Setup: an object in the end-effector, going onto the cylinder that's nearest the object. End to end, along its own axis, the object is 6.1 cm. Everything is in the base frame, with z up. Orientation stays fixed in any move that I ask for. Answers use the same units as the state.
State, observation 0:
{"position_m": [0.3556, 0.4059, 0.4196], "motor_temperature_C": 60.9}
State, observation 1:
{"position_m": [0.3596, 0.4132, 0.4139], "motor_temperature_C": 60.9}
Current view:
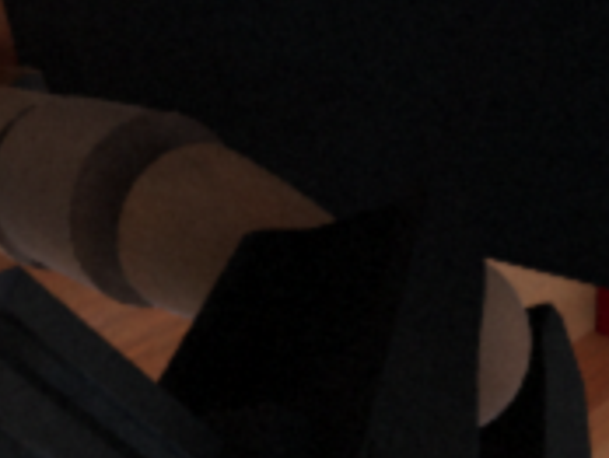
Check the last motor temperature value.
60.9 C

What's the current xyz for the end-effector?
[0.3596, 0.4132, 0.4139]

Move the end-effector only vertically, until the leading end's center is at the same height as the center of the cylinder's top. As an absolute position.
[0.3596, 0.4132, 0.4071]
